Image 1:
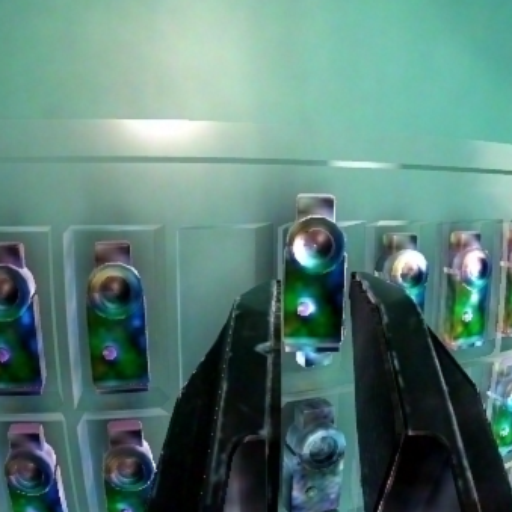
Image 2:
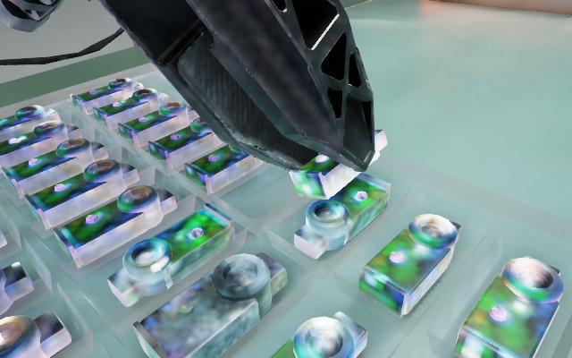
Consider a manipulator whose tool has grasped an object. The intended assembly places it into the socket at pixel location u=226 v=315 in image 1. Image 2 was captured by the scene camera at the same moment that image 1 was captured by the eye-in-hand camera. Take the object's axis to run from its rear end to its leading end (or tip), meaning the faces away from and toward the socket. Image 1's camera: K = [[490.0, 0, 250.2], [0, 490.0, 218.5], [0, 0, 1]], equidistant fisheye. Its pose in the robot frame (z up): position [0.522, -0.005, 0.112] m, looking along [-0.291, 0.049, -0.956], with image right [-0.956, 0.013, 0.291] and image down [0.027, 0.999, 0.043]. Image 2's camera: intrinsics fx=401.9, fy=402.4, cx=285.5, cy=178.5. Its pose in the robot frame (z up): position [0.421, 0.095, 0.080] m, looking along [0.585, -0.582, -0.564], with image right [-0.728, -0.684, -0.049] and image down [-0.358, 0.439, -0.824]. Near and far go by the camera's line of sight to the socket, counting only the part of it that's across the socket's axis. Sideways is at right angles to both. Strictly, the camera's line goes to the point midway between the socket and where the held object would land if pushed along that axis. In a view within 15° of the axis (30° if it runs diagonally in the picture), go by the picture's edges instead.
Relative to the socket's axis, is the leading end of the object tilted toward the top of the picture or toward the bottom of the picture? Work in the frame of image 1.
up
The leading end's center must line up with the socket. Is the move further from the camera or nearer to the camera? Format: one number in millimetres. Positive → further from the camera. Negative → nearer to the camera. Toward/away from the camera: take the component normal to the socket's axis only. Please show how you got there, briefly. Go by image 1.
Image 1: leading end at [313, 268], socket at [226, 315]
Image 2: leading end at [348, 169], socket at [280, 174]
Let g be the gap along the axis, d the offset away from image 1's camera, and s the offset downward in image 1
s ≈ -18.4 mm
In image 1 it looks 6.9 mm out along the axis: 0.34 g + 0.91 d + 0.24 s = 6.9
In image 2 it looks 0.2 mm out along the axis: 0.83 g - 0.54 d - 0.12 s = 0.2
Solving: g = 4.6 mm, d = 10.7 mm
Answer: -10.7
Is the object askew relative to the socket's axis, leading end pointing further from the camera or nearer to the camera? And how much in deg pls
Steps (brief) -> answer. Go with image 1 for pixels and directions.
Leading end at [313, 268]
10 mm back along its center line: [316, 279]
If it were straight, that would be at [333, 275]
The difference has a component of 11.8 px nearer to the camera
At about 4.42 px/mm, that's 11.8 / 4.42 = 2.7 mm
Its rear end leans asin(2.7 / 10) = 16° that way, so its leading end points further from the camera
Answer: further, 16°
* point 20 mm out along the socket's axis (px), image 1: [253, 340]
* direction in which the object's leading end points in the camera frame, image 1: [0.07, -0.12, 0.99]
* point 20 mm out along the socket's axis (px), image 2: [276, 117]
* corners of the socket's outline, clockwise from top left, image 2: [207, 191], [298, 140], [347, 160], [255, 221]
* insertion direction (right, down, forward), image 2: [0.05, 0.82, 0.56]
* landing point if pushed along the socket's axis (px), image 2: [347, 182]
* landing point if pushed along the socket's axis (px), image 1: [304, 265]
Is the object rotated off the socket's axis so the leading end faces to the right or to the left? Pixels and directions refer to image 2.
right
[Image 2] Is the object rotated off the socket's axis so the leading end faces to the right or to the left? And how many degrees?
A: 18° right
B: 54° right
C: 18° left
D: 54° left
A
